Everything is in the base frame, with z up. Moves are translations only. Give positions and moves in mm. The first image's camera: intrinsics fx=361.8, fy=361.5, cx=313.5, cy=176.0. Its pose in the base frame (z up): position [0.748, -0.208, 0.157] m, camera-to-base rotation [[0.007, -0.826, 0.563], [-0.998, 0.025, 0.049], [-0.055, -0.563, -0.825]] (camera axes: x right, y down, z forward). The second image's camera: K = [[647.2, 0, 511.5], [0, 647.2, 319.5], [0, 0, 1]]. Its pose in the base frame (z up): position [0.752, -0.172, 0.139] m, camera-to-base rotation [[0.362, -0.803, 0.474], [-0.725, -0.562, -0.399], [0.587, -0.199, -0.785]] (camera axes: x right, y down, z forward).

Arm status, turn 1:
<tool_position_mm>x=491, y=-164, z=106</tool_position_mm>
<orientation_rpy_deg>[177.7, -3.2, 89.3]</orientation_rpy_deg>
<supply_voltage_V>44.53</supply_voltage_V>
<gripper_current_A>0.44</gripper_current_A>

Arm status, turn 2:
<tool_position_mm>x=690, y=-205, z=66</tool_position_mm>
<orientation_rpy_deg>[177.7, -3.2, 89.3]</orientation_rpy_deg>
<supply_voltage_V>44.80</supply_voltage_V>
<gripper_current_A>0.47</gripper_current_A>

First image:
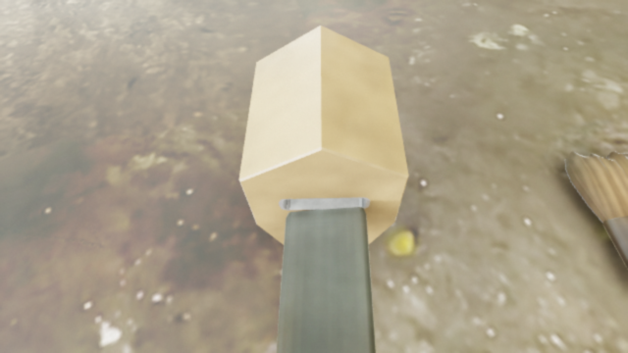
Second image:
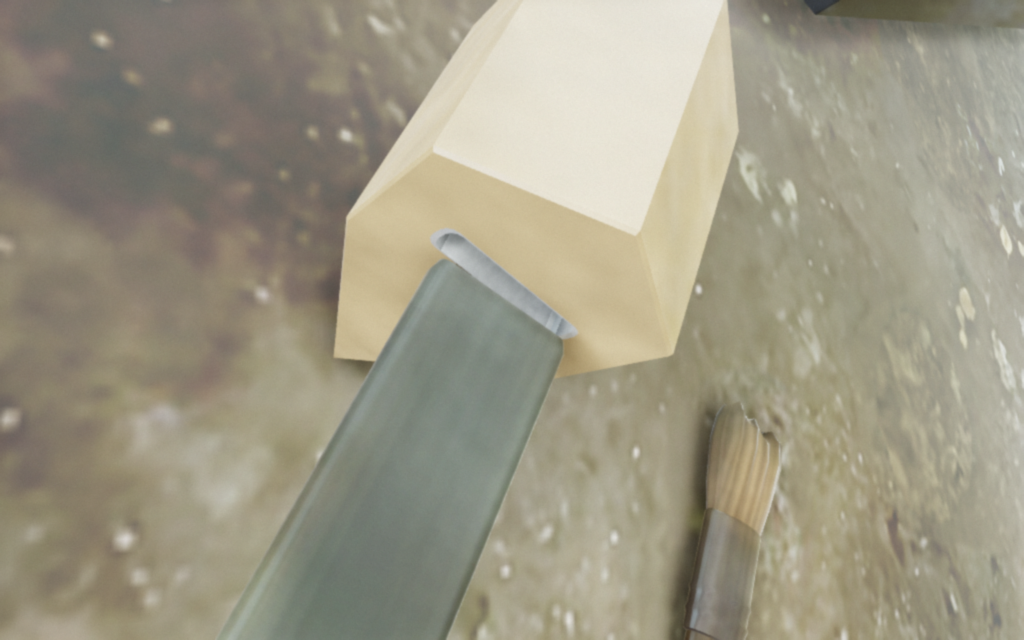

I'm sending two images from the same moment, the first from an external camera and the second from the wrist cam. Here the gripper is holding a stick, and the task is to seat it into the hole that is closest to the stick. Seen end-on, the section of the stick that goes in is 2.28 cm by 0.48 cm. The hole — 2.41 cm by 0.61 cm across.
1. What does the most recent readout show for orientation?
[177.7, -3.2, 89.3]
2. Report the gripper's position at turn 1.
x=491, y=-164, z=106
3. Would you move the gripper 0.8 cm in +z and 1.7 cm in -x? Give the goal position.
x=673, y=-205, z=74
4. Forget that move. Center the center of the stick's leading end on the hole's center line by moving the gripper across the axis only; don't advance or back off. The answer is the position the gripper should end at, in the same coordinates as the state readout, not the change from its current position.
x=690, y=-205, z=66
